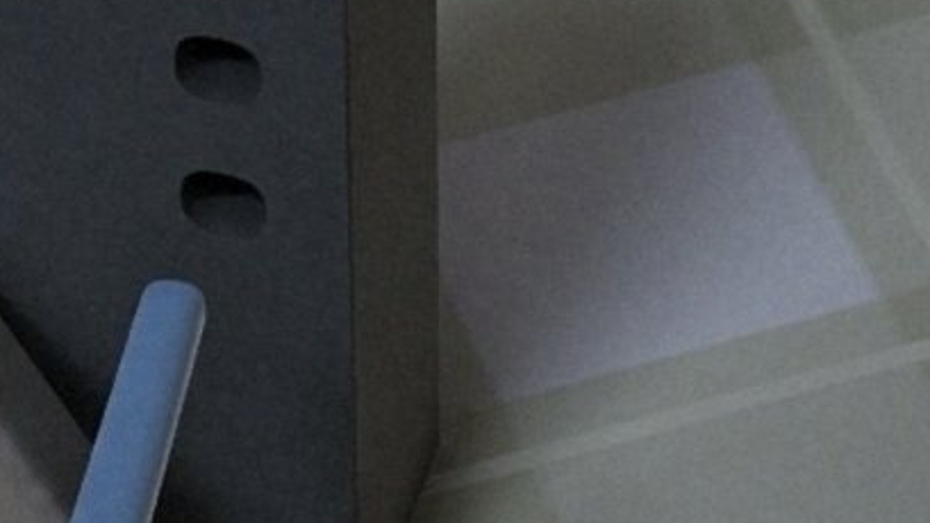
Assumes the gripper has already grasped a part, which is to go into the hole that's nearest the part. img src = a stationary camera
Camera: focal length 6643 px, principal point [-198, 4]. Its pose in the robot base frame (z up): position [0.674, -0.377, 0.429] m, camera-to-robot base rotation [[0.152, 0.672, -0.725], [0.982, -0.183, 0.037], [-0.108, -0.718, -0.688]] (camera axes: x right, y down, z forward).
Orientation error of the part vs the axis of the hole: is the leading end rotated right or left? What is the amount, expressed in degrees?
4 degrees left

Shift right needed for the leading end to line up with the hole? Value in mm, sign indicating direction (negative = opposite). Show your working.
Leading end at [176, 299], hole at [218, 71]
Gap along the axis ≈ 24.1 mm
Pushed straight in, it lands at [269, 78]
Its miss has a component of 50.3 px right
Scale that way ≈ 12.92 px/mm
Offset = 50.3 / 12.92 = 3.9 mm
Answer: -3.9

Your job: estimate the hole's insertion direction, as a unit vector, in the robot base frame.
[-0.88, 0.48, 0.00]

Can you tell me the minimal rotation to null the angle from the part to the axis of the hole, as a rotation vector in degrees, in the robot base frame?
[4, 8, -8]

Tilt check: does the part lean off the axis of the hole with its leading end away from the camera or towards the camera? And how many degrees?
11 degrees away

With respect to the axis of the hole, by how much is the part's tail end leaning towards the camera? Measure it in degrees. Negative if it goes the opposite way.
11

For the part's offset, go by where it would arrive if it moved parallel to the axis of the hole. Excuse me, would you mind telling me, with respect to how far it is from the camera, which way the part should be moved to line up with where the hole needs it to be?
Farther from the camera

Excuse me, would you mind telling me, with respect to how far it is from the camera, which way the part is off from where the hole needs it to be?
Too near the camera

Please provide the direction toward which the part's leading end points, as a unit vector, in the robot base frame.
[-0.92, 0.35, -0.15]

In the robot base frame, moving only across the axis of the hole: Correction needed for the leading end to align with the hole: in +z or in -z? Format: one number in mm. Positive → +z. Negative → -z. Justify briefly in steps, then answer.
Move right ≈ -3.9 mm, along [0.45, 0.83, -0.34]
Move away from the camera ≈ 1.5 mm, along [-0.16, -0.30, -0.94]
z: -3.9 × -0.34 + 1.5 × -0.94 = -0.1 mm
Answer: -0.1
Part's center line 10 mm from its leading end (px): [151, 381]
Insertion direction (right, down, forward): [0.34, -0.68, 0.65]
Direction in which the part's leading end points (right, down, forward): [0.22, -0.58, 0.79]
